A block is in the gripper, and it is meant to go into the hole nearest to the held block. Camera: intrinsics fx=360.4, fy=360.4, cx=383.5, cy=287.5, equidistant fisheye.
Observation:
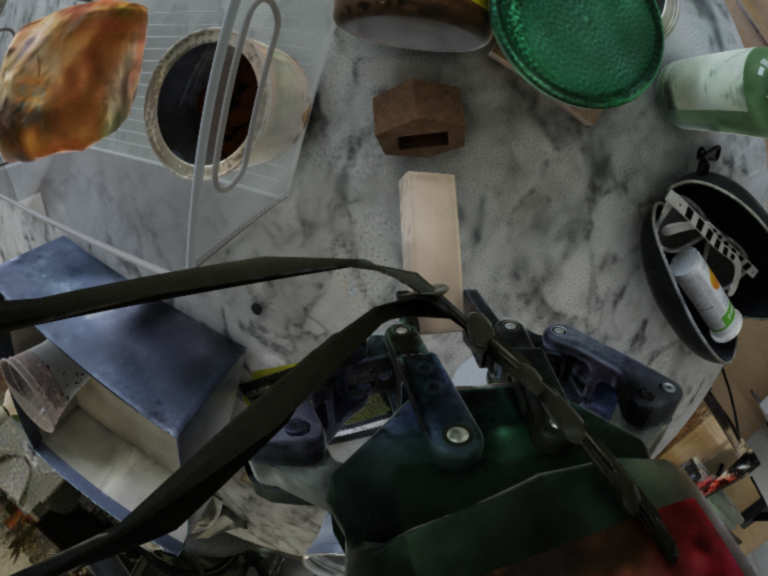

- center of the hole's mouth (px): (422, 141)
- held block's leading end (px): (426, 177)
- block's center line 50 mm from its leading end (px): (432, 278)
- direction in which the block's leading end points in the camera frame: [-0.04, -1.00, 0.04]
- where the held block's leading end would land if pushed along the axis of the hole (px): (422, 138)
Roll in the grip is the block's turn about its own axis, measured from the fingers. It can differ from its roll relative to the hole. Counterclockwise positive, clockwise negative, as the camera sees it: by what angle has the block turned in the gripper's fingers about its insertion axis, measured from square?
-13°
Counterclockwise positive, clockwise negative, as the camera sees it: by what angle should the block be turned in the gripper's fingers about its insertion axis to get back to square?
13°
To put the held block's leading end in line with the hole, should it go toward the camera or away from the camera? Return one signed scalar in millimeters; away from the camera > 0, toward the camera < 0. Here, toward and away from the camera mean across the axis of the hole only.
3.0
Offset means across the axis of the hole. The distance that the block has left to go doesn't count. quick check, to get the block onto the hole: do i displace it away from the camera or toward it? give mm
away from the camera, 3.0 mm
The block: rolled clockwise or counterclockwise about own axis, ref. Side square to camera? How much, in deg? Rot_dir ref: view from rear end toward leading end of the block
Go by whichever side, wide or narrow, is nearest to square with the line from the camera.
clockwise, 23°
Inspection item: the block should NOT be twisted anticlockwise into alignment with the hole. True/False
False
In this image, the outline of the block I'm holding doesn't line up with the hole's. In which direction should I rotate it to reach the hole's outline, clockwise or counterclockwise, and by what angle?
Counterclockwise, 26°.
